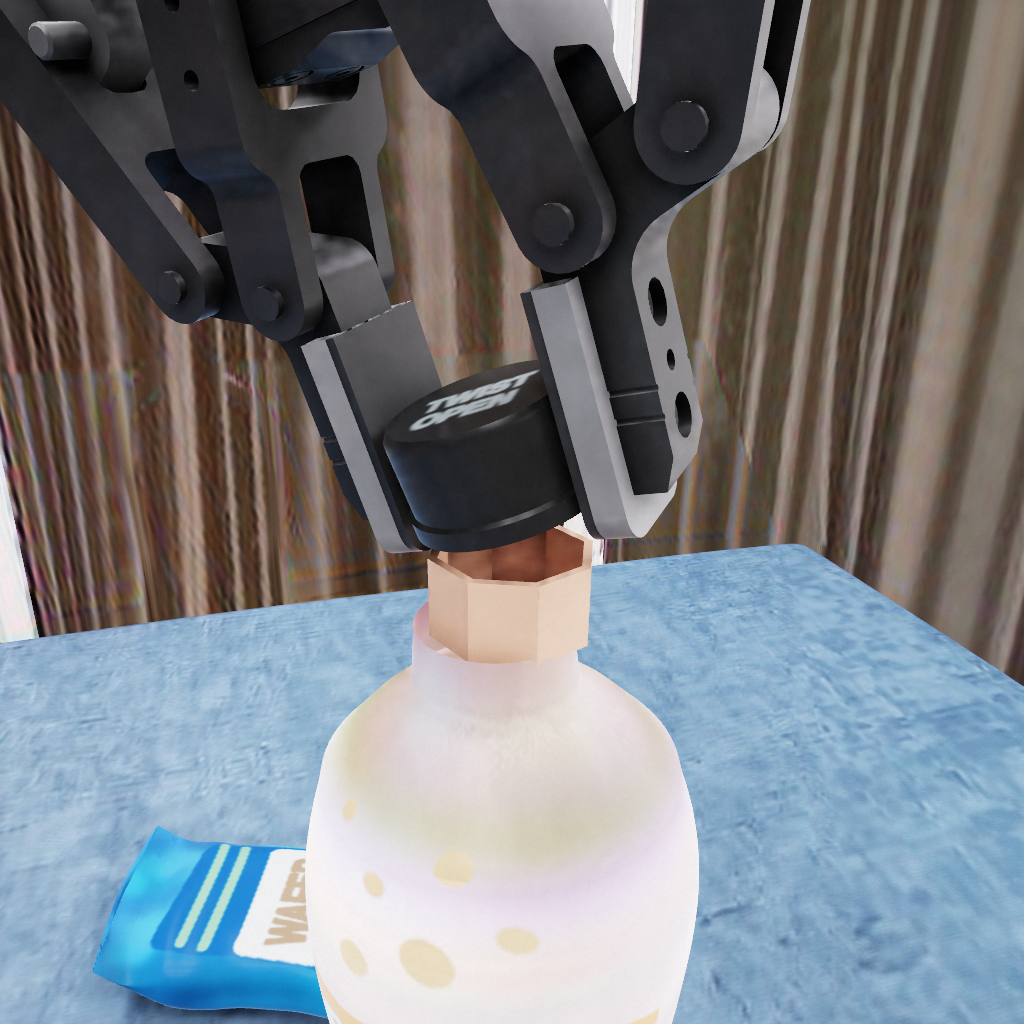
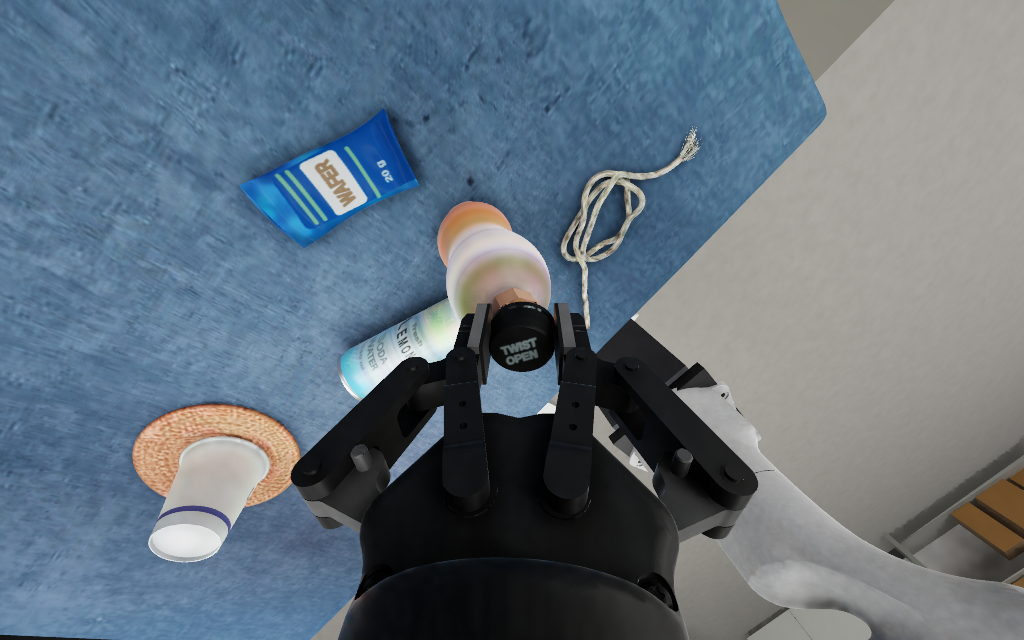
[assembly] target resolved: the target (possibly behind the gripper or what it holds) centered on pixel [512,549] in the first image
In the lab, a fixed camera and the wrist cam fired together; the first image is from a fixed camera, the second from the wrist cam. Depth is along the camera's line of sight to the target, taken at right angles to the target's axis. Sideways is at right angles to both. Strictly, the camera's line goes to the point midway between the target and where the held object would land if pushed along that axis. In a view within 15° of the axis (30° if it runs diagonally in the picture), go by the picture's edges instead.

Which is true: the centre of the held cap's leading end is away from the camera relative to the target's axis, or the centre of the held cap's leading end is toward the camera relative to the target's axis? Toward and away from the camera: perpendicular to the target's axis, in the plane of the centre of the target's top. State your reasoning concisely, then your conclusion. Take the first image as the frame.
The first image: leading end at [514, 497], target at [512, 549]
The second image: leading end at [522, 327], target at [518, 320]
Let g be the gap along the axis, d the offset away from the first image's camera, and s the offset to the right in the first image
s ≈ 0.2 mm
In the first image it looks 8.2 mm out along the axis: 0.91 g + 0.41 d = 8.2
In the second image it looks 3.9 mm out along the axis: 0.51 g - 0.86 d - 0.06 s = 3.9
Solving: g = 8.7 mm, d = 0.6 mm
Answer: away
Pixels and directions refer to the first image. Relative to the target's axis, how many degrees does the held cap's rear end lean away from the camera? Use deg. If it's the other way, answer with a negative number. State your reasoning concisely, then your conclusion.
If it were straight, the held cap would be seen about 69° from end-on
It's seen about 68° from end-on
Its rear end leans 69 - 68 = 1° toward the camera, so its leading end points away from the camera
Answer: -1
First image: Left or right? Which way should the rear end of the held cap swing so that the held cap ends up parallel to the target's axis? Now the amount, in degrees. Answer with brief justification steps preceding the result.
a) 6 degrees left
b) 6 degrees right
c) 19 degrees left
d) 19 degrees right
Leading end at [514, 497]
10 mm back along its center line: [493, 440]
If it were straight, that would be at [515, 436]
The difference has a component of 21.8 px left
At about 6.54 px/mm, that's 21.8 / 6.54 = 3.3 mm
Its rear end leans asin(3.3 / 10) = 19° that way, so its leading end points right
Answer: d
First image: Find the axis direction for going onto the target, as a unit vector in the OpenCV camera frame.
[-0.01, 0.93, 0.38]
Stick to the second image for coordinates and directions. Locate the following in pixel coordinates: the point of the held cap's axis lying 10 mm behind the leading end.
[522, 340]
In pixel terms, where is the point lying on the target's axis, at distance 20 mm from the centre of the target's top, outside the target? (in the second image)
[529, 339]
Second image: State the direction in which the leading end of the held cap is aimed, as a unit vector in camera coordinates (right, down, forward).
[0.04, -0.63, 0.78]
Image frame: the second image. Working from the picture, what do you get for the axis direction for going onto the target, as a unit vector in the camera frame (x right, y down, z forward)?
[-0.23, -0.45, 0.86]
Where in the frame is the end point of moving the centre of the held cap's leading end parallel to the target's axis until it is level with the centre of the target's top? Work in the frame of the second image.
[518, 319]
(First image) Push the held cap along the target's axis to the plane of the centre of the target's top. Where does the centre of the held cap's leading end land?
[513, 547]
